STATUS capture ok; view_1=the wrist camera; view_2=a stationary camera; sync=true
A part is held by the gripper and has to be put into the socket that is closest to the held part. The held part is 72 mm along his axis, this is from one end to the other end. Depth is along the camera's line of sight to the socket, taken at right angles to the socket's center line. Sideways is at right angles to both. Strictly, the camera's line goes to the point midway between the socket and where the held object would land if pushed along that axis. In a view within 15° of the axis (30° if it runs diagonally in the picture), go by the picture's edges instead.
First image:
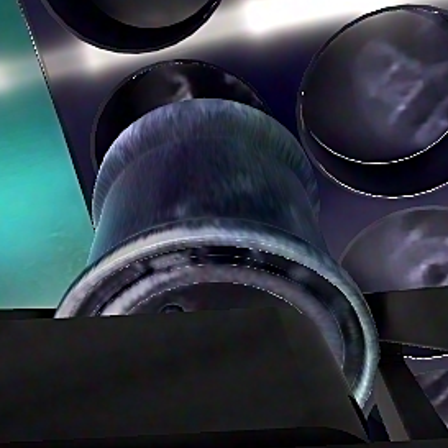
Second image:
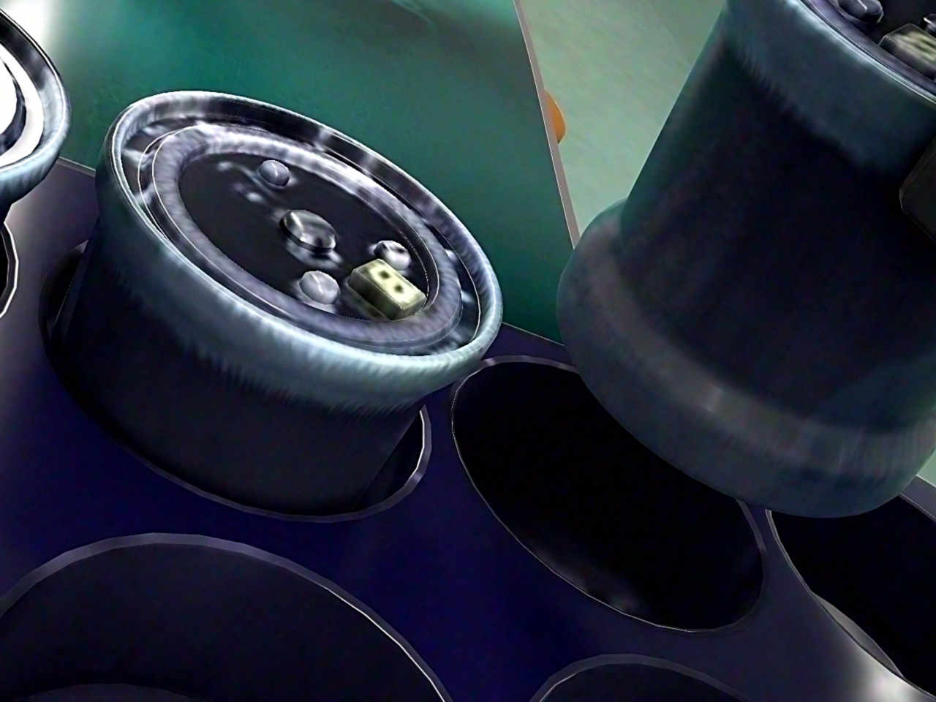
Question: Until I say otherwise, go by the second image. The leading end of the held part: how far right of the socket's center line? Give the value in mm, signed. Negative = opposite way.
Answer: +5.0
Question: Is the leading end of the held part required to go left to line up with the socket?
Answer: yes
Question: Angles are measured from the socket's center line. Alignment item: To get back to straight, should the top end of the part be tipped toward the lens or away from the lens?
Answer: The top end should be tipped 10° away from the lens.
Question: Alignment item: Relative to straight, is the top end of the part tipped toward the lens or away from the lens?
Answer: The top end is tipped 10° toward the lens.
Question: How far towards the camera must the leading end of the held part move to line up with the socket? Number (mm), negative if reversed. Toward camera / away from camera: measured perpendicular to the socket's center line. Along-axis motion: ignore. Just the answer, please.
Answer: -12.2
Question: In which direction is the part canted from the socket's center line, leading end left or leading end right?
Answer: right
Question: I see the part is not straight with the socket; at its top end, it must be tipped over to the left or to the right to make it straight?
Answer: It must be tipped to the right.
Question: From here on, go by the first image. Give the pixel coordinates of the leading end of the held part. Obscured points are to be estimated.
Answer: (205, 196)
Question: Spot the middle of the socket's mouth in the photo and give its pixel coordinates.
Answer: (184, 152)
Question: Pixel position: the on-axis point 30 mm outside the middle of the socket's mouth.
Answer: (172, 181)
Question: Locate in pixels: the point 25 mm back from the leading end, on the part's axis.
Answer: (207, 242)
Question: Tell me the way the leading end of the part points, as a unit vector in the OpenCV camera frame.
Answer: [-0.03, -0.45, 0.89]
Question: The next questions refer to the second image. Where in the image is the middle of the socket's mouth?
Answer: (610, 485)
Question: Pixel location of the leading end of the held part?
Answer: (735, 367)
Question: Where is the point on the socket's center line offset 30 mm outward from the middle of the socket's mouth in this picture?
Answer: (693, 377)
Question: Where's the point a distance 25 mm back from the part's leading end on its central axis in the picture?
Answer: (805, 262)
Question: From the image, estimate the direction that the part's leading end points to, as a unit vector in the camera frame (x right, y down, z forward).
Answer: [-0.35, 0.71, 0.61]
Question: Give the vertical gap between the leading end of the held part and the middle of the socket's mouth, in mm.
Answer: 41.9
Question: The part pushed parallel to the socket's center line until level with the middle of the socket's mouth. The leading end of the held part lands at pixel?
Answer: (611, 525)
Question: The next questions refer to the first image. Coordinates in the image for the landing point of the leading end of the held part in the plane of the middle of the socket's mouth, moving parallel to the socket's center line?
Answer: (217, 153)
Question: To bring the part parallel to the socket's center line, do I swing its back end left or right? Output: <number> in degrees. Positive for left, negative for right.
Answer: +9
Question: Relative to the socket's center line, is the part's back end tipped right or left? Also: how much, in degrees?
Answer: 9° right
